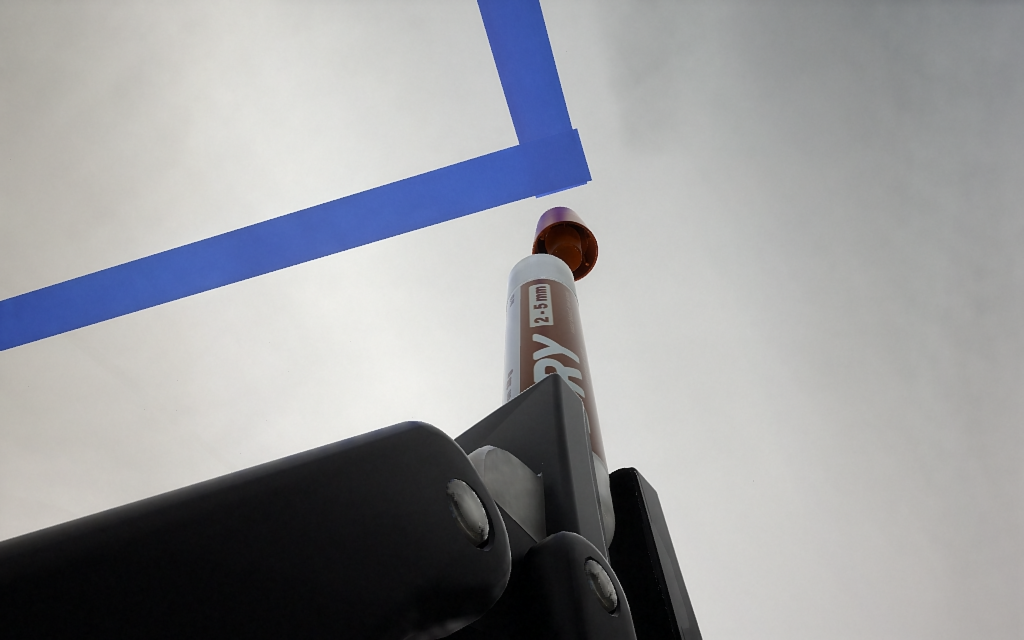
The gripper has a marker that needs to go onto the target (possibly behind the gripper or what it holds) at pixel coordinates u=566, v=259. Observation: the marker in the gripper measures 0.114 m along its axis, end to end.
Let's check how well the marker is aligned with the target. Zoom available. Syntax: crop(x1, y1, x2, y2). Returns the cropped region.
crop(480, 220, 610, 350)
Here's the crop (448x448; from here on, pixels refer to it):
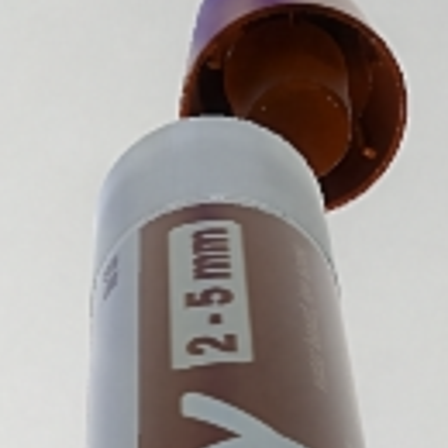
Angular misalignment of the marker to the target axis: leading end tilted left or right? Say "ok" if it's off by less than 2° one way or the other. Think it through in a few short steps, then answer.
Leading end at (209, 222)
30 mm back along its center line: (221, 400)
If it were straight, that would be at (231, 395)
The difference has a component of 11.3 px left
At about 15.31 px/mm, that's 11.3 / 15.31 = 0.7 mm
Its tail end leans asin(0.7 / 30) = 1° that way, so its leading end points right
Final answer: ok
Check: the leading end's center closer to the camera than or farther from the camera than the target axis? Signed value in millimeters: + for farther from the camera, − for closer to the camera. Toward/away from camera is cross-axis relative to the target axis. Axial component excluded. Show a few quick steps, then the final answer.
Leading end at (209, 222), target at (298, 134)
Gap along the axis ≈ 13.2 mm
Pushed straight on, it lands at (202, 161)
Its miss has a component of 8.4 px farther from the camera
Scale that way ≈ 11.46 px/mm
Offset = 8.4 / 11.46 = 0.7 mm
Final answer: 0.7
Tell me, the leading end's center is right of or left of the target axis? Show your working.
Leading end at (209, 222), target at (298, 134)
Gap along the axis ≈ 13.2 mm
Pushed straight on, it lands at (202, 161)
Its miss has a component of 100.2 px left
Scale that way ≈ 12.25 px/mm
Offset = 100.2 / 12.25 = 8.2 mm
Final answer: Left
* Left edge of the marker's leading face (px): (96, 242)
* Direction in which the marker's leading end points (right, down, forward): [0.01, -0.44, 0.90]
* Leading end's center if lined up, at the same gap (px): (313, 194)
